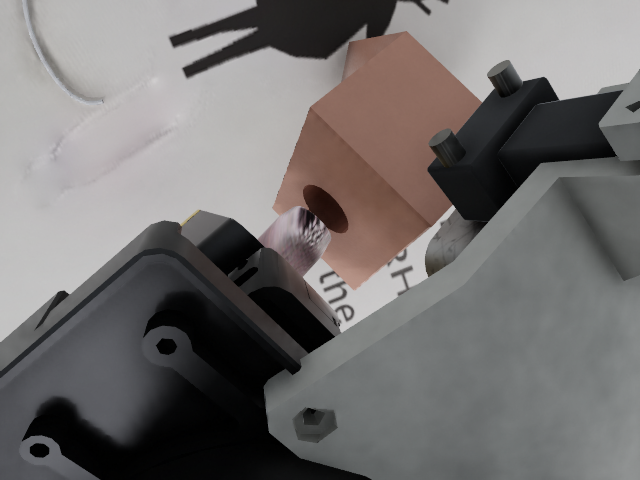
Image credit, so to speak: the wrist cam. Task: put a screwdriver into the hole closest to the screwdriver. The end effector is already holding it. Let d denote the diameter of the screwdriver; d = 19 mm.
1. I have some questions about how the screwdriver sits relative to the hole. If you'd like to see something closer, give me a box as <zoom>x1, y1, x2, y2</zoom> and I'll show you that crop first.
<zoom>280, 170, 380, 270</zoom>
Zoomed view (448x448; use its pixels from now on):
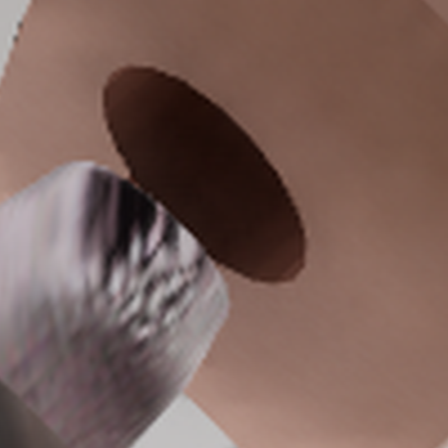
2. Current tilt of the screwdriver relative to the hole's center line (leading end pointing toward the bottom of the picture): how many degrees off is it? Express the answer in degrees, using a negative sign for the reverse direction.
-5
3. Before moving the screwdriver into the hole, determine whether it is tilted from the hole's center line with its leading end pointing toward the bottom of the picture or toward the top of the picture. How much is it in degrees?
5° up
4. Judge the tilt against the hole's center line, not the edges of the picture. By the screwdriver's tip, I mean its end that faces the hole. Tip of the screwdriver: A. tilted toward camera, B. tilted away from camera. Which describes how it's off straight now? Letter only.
A
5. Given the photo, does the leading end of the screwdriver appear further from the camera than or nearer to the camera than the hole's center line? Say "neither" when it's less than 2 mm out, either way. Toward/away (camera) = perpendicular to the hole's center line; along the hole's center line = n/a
neither
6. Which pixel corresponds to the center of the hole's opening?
(202, 176)
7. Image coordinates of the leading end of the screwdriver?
(162, 222)
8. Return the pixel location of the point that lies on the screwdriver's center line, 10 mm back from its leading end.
(71, 319)
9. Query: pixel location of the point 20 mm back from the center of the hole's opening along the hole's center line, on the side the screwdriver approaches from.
(14, 347)
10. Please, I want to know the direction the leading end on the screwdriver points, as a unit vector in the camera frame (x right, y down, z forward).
[0.66, -0.72, 0.22]
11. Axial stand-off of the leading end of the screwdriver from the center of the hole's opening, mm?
5.0 mm
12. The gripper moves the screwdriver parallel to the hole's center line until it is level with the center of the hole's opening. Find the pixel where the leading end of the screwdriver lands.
(207, 181)
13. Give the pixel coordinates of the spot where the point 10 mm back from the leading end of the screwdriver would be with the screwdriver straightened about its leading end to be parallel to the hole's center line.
(68, 307)
